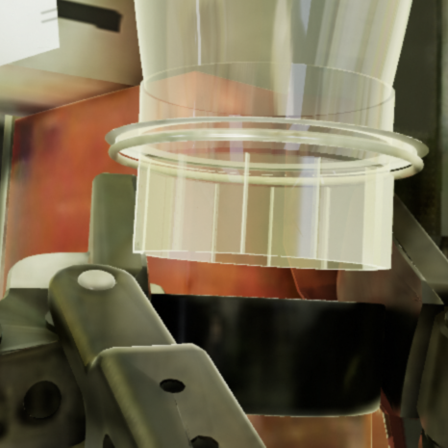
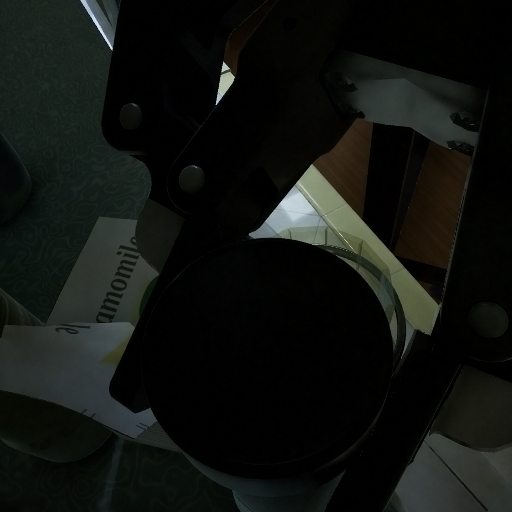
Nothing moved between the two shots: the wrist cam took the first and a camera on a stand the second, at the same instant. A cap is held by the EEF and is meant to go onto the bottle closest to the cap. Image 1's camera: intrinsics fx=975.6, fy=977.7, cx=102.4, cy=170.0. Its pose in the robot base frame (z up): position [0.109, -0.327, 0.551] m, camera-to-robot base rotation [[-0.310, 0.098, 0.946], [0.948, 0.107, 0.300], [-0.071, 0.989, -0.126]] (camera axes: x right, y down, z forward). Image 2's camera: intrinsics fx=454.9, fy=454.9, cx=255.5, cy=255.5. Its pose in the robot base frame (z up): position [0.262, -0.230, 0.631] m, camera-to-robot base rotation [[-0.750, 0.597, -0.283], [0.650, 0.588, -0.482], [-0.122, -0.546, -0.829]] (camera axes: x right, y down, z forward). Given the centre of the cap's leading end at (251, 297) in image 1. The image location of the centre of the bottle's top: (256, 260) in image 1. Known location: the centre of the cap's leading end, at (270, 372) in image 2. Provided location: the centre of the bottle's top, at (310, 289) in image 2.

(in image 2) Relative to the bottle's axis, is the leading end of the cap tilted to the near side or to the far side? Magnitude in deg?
0°
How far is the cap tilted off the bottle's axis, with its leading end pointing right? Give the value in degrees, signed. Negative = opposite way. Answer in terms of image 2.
-1
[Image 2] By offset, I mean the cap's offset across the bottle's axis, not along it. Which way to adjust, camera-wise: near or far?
Far.
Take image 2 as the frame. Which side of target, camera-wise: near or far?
Near.
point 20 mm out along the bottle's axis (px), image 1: (248, 410)
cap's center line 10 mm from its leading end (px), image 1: (249, 362)
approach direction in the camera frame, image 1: [0.07, -0.99, 0.13]
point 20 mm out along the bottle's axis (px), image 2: (308, 235)
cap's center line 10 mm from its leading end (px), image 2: (266, 352)
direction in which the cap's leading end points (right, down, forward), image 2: [0.10, 0.54, 0.83]
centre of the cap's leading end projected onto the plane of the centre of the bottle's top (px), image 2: (273, 381)
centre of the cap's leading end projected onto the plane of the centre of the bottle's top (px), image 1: (252, 266)
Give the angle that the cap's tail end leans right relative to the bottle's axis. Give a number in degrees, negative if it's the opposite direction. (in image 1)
1
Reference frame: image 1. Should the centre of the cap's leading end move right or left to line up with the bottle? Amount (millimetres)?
0.5 mm right
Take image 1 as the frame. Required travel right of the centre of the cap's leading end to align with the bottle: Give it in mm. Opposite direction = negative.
0.5
